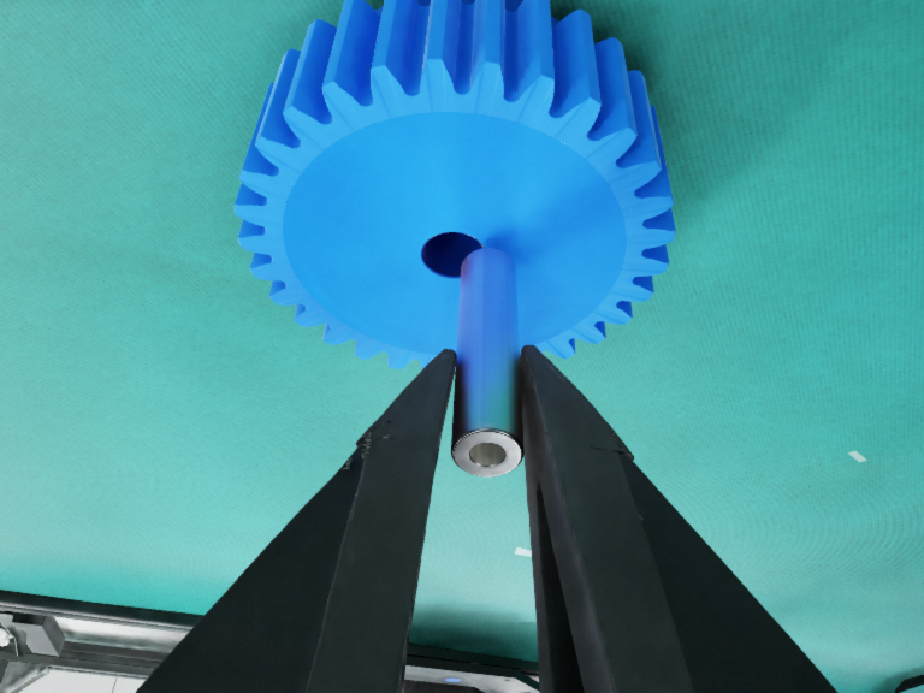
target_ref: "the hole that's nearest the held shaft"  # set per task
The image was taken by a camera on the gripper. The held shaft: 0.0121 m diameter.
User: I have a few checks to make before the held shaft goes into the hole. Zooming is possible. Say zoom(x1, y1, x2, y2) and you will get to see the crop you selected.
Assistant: zoom(350, 150, 640, 440)
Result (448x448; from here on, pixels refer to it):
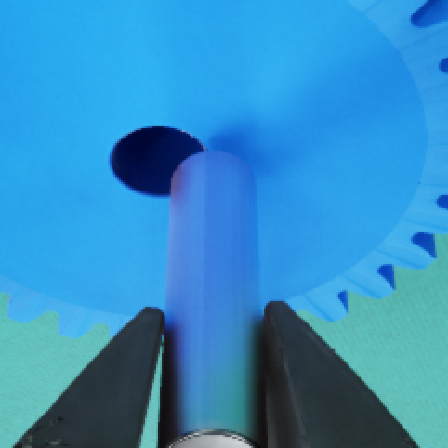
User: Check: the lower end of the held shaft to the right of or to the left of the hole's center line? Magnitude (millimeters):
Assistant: right, 7.8 mm
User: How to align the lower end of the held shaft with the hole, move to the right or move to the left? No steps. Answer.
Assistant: left
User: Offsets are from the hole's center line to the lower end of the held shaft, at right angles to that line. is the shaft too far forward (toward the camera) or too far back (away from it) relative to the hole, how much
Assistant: too far forward, 2.0 mm
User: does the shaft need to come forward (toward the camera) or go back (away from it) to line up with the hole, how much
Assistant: back, 2.0 mm
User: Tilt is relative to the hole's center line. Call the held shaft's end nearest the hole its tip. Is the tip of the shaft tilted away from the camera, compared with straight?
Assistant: Yes
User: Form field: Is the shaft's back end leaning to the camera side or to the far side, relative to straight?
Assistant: The back end leans 12° to the camera side.
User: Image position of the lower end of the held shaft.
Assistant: (213,185)
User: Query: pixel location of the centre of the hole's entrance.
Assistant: (160,163)
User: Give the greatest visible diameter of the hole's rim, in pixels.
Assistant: 95 px
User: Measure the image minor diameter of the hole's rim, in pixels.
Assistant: 66 px
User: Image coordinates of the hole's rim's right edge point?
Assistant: (208,165)
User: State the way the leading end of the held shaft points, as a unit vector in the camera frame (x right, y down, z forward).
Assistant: [0.03, -0.65, 0.76]
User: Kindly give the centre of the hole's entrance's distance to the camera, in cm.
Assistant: 17.0 cm
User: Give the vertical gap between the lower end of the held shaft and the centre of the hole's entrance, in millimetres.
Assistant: 5.7 mm
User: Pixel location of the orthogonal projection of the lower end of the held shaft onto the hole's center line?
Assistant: (158,192)
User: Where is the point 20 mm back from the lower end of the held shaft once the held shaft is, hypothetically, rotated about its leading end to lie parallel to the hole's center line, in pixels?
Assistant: (210,297)
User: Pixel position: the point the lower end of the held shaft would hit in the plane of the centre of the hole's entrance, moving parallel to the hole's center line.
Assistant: (214,156)
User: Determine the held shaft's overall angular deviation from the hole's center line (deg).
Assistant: 12°
